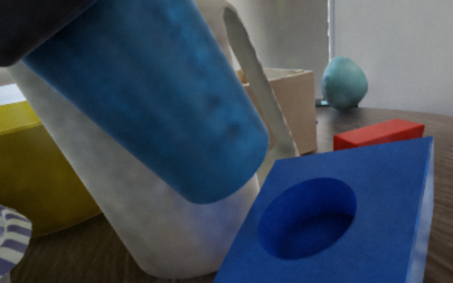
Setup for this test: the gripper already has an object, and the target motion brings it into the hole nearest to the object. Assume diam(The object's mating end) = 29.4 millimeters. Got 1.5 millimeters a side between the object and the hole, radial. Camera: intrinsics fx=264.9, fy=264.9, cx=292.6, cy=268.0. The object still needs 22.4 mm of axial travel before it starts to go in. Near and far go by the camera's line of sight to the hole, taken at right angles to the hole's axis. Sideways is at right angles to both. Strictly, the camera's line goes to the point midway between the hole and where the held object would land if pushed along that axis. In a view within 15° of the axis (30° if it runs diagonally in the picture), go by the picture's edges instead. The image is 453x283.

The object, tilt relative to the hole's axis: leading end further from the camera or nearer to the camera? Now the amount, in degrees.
Further, 8°
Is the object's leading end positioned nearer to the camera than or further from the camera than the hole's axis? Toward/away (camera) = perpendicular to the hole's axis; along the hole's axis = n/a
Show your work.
Leading end at (223, 161), hole at (303, 215)
Gap along the axis ≈ 22.4 mm
Pushed straight in, it lands at (262, 215)
Its miss has a component of 22.3 px further from the camera
Scale that way ≈ 1.96 px/mm
Offset = 22.3 / 1.96 = 11.4 mm
Final answer: Further
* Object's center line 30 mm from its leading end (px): (121, 40)
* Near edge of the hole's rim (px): (327, 247)
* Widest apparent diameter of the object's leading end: 108 px
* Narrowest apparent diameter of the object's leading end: 61 px
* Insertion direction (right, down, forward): [0.40, 0.52, 0.75]
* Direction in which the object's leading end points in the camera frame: [0.40, 0.39, 0.83]
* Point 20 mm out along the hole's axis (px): (274, 161)
